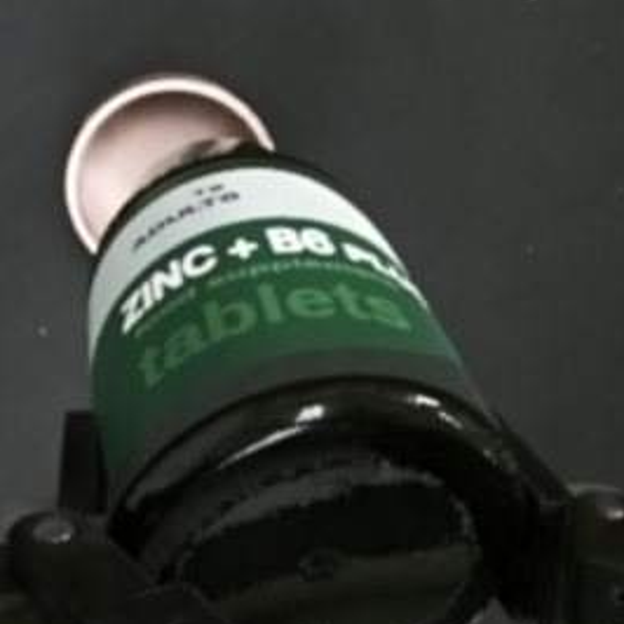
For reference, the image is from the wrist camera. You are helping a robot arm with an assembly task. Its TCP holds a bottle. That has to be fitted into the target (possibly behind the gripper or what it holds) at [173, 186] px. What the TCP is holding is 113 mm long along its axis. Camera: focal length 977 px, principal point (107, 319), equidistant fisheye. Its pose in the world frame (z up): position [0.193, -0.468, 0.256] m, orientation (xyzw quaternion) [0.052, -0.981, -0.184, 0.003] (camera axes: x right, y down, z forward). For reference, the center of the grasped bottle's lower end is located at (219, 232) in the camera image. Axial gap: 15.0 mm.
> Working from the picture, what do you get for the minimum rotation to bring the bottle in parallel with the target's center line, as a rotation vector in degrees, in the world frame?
[9, 4, 0]
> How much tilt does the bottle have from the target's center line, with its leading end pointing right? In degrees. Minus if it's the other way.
-3
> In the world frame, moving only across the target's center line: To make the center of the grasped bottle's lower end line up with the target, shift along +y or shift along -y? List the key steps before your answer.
Move right ≈ -10.3 mm, along [-0.99, -0.10, 0.00]
Move down in the image ≈ -7.5 mm, along [-0.10, 0.99, 0.00]
y: -10.3 × -0.1 + -7.5 × 0.99 = -6.4 mm
Answer: -y
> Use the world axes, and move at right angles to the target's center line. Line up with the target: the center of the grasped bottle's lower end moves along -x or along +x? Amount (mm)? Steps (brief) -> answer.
Move right ≈ -10.3 mm, along [-0.99, -0.10, 0.00]
Move down in the image ≈ -7.5 mm, along [-0.10, 0.99, 0.00]
x: -10.3 × -0.99 + -7.5 × -0.1 = 10.9 mm
Answer: 10.9 mm +x
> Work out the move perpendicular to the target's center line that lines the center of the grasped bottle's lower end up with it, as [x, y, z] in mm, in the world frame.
[11.0, -6.4, 0.0]
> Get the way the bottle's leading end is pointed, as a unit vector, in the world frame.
[0.07, -0.16, -0.98]
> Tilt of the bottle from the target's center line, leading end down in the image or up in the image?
up
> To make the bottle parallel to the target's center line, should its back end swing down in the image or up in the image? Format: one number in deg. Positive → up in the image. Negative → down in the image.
+9
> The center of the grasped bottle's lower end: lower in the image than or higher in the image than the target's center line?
lower
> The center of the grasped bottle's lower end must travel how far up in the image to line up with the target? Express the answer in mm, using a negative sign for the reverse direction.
+7.5
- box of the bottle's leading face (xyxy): [119, 138, 317, 318]
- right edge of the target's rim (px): (271, 187)
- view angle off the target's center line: 14°
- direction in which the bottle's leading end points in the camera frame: [-0.04, -0.51, 0.86]
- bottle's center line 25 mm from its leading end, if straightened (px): (230, 265)
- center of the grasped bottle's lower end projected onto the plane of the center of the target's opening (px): (213, 215)
